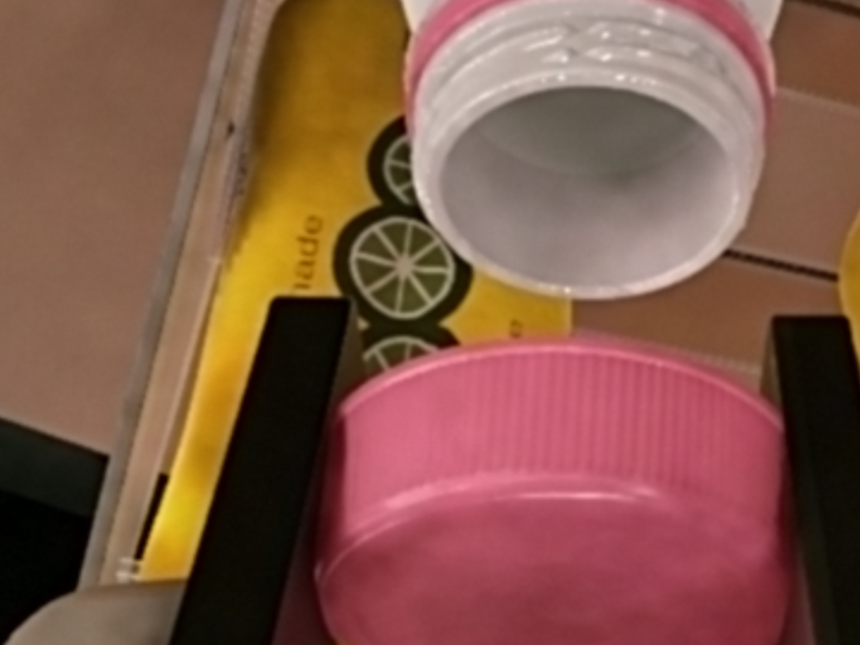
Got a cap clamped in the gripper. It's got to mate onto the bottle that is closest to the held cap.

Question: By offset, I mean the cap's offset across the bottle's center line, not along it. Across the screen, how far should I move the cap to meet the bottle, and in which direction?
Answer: 1.8 mm to the right
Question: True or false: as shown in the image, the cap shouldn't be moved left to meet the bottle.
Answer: True
